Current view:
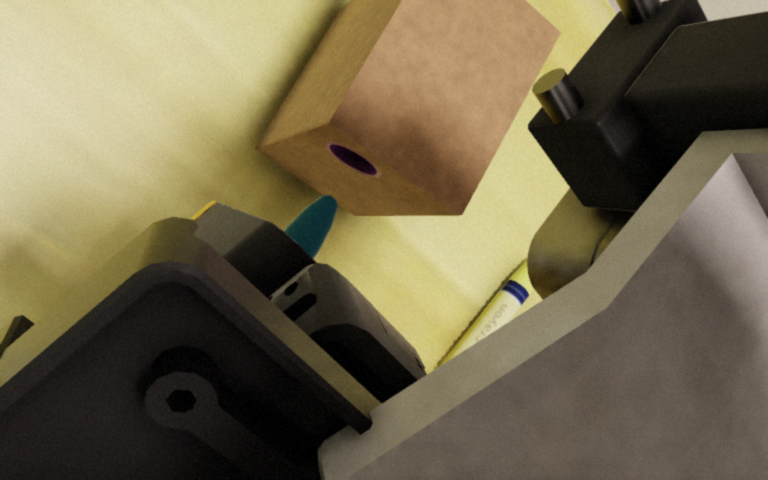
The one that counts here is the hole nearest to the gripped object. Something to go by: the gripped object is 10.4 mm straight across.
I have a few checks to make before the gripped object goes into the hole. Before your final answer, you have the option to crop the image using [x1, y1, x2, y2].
[260, 130, 430, 300]
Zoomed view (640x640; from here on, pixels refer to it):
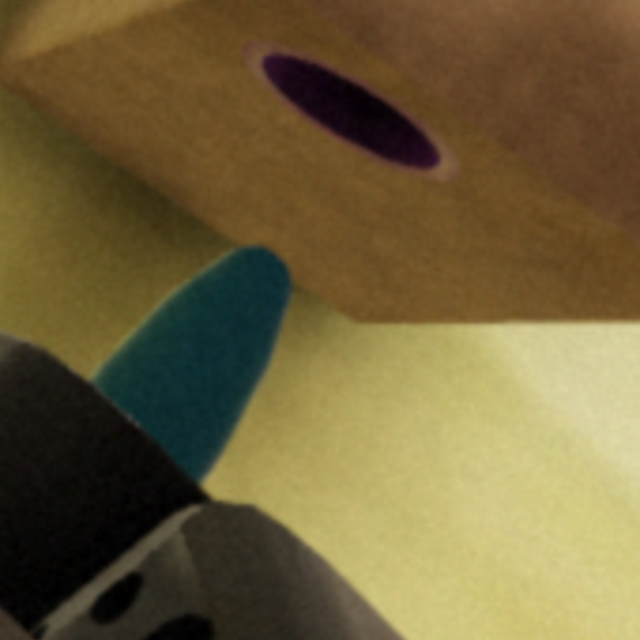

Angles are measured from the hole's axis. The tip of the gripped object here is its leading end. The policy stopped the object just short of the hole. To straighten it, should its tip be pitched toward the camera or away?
Its tip should be pitched toward the camera.

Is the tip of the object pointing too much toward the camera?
No

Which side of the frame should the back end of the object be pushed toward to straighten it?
Right

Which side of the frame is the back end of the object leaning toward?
Left

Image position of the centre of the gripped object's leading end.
[269, 261]

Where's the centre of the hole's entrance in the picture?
[350, 112]

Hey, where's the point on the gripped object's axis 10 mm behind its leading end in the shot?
[187, 374]

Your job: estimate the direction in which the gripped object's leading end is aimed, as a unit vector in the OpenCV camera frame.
[0.52, -0.77, 0.38]

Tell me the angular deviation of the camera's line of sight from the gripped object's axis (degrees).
67°

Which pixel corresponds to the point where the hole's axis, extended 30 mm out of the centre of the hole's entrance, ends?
[128, 491]

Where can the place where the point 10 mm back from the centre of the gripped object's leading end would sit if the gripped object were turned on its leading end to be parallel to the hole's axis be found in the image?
[195, 388]

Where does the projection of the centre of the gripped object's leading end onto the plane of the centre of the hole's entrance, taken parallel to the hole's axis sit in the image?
[355, 115]
